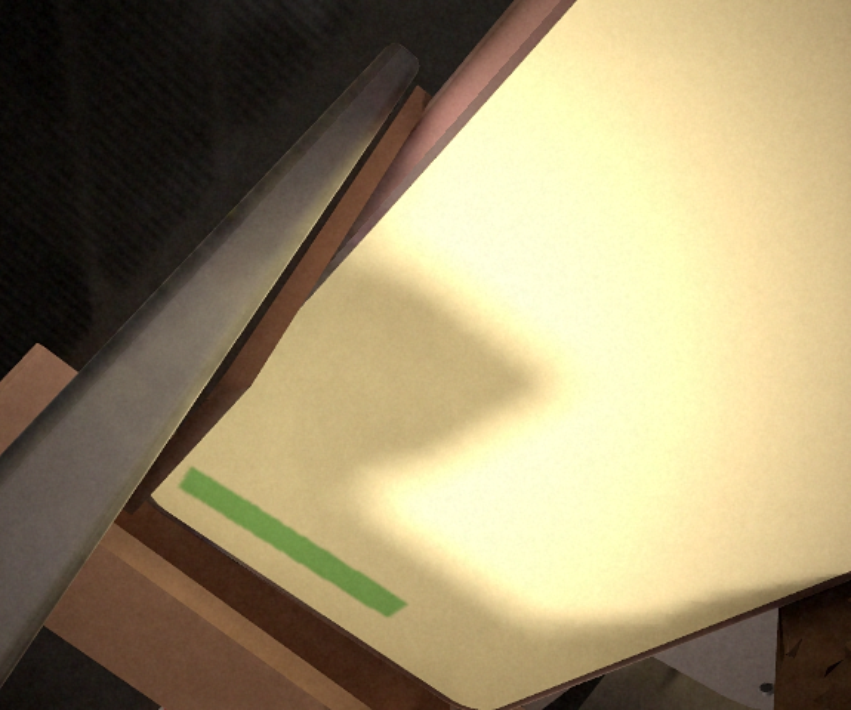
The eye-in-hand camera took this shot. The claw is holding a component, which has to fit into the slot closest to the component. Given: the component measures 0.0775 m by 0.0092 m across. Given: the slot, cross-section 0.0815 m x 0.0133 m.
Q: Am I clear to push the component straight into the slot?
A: No. Tilt the component's rear end 8° away from the camera, pivoting on its leading end. Move the component 4 mm up in the image and 5 mm towards the camera. Then guide it straight in.
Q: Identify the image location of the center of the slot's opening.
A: (269, 595)
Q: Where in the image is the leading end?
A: (309, 591)
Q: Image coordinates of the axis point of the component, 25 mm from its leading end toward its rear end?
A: (384, 540)
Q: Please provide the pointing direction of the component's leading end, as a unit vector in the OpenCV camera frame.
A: [-0.52, 0.48, 0.71]
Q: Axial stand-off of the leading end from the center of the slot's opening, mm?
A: 3 mm
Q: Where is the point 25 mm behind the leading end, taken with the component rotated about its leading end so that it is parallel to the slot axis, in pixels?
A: (396, 529)
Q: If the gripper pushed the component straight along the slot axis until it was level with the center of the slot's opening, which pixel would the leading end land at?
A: (300, 597)
